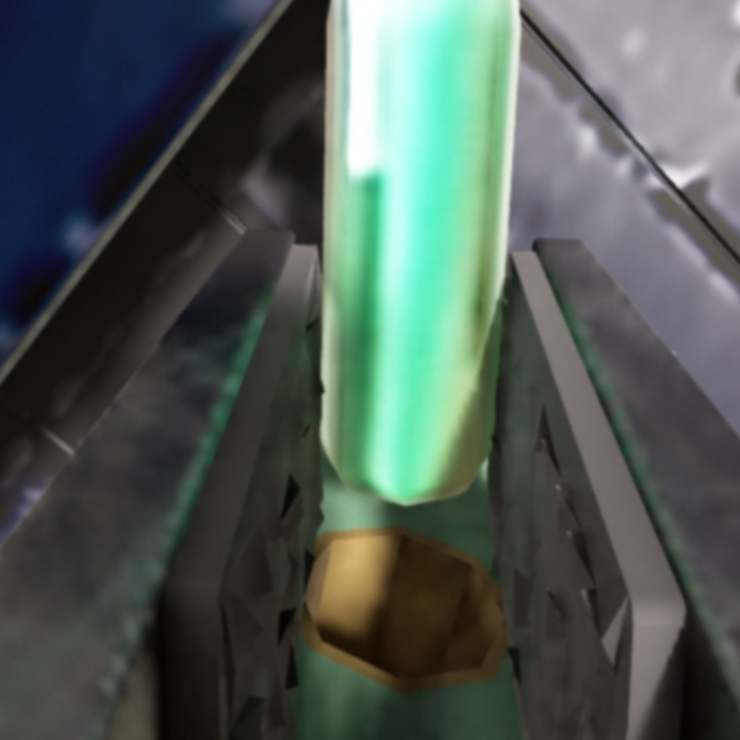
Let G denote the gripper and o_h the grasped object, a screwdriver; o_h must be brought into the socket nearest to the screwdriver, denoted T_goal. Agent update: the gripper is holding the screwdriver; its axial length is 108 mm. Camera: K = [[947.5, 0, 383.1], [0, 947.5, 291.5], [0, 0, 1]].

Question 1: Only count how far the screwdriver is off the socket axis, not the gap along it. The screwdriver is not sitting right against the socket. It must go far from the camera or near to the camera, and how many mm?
Far from the camera, by 2 mm.

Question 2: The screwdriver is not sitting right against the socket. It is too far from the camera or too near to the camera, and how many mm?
Too near to the camera, by 2 mm.

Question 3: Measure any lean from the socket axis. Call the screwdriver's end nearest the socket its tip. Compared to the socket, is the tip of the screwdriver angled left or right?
Right.

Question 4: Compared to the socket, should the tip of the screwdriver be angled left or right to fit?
Left.

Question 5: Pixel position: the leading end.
[405, 467]

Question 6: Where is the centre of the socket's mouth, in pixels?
[401, 599]

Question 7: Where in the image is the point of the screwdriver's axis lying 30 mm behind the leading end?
[420, 104]

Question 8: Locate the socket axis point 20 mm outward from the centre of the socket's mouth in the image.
[449, 409]

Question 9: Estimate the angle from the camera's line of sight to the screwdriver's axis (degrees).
58.4 degrees

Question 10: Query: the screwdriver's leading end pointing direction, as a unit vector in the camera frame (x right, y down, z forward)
[-0.03, 0.93, 0.36]

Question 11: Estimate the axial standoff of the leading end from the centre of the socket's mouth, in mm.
15 mm

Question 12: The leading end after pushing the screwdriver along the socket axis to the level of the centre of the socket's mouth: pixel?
[372, 607]

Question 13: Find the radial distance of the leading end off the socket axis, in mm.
3 mm
